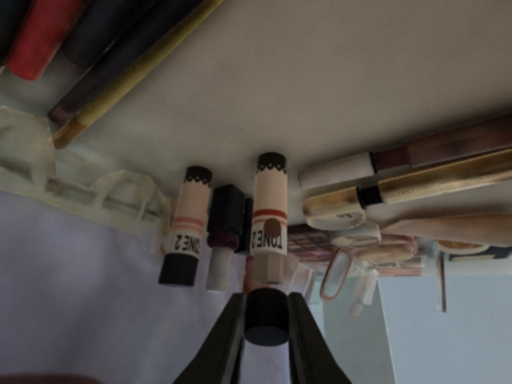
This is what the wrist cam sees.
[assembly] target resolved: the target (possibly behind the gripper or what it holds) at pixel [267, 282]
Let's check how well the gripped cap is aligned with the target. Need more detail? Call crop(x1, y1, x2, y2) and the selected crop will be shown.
crop(210, 250, 310, 350)
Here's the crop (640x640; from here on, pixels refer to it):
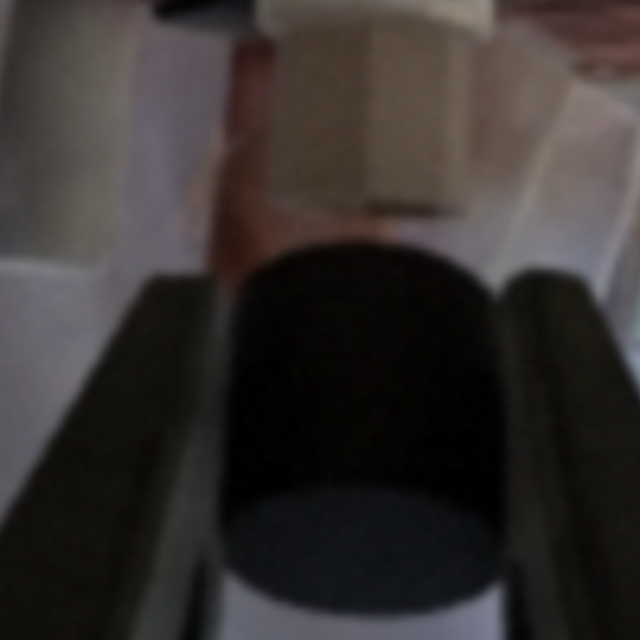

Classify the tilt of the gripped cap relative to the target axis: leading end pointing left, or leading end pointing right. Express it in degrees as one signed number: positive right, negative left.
-1

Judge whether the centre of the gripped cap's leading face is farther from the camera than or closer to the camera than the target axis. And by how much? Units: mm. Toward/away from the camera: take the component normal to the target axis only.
Can't tell exactly from this view: probably between 17.0 mm closer and 0.0 mm. A closer look or another angle would help.

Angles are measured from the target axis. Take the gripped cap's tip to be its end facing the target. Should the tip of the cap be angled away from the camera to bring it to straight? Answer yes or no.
no

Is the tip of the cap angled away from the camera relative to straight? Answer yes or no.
yes

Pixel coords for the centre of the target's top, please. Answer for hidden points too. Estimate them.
(367, 209)

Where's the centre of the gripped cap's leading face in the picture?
(365, 312)

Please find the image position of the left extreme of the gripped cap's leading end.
(227, 306)

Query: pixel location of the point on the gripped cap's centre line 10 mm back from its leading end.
(364, 457)

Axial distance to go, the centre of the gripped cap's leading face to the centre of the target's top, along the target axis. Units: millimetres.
7.2 mm

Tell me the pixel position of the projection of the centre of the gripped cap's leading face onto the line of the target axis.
(363, 314)

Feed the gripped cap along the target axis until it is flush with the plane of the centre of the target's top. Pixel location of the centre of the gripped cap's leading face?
(369, 205)

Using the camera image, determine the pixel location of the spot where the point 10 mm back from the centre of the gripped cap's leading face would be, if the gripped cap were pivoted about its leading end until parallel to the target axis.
(359, 472)
